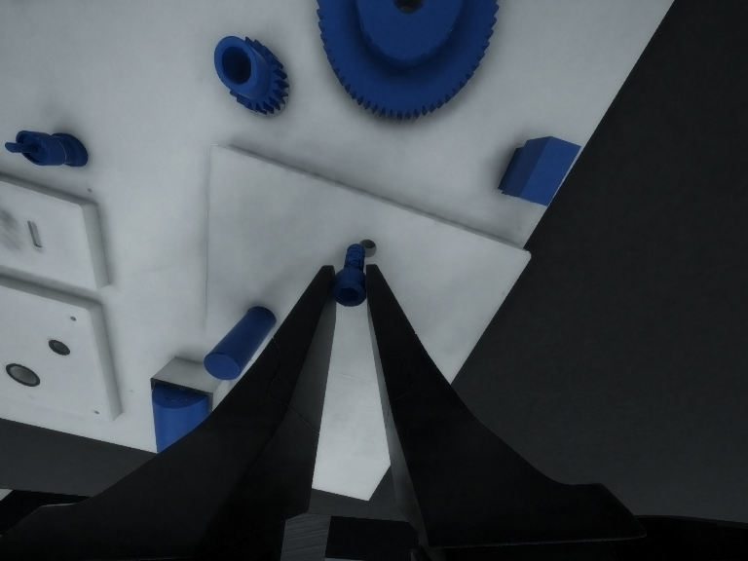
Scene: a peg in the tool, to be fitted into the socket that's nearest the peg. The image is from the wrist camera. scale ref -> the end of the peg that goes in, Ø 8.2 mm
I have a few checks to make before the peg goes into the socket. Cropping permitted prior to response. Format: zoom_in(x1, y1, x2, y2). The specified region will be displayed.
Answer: zoom_in(310, 210, 410, 310)
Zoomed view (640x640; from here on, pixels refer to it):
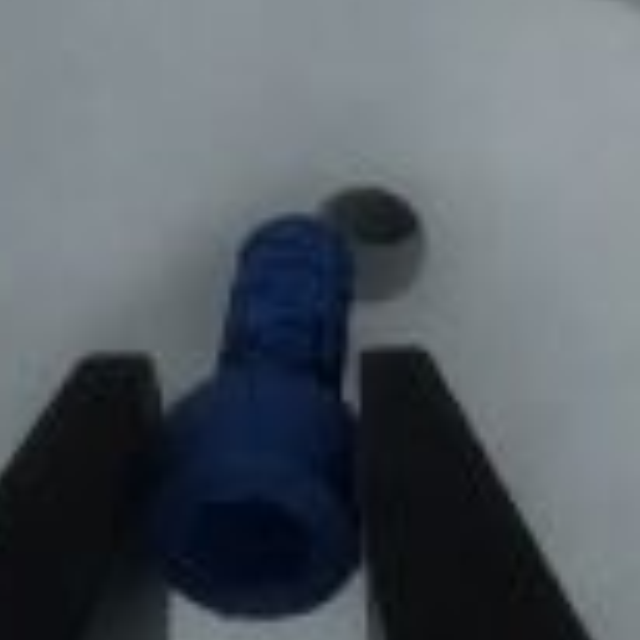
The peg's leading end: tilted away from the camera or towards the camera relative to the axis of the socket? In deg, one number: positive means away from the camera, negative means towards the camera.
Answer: -14
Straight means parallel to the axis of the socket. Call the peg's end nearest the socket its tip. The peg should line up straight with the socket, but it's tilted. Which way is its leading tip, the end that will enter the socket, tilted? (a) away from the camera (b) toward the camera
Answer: b
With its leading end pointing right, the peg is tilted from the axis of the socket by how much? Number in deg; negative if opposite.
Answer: -5
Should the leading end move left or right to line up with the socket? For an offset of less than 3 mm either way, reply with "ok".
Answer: right
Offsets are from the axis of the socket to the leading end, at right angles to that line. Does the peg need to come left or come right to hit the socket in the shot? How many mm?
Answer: Right, 4.5 mm
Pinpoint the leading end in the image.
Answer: (297, 260)
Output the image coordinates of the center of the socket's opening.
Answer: (366, 246)
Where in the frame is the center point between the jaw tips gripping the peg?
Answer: (252, 407)
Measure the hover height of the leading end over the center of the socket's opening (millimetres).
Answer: 7.9
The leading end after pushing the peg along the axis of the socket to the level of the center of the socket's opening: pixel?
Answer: (309, 227)
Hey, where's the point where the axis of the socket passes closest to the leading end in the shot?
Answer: (358, 280)
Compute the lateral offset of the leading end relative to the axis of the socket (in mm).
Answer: 4.5
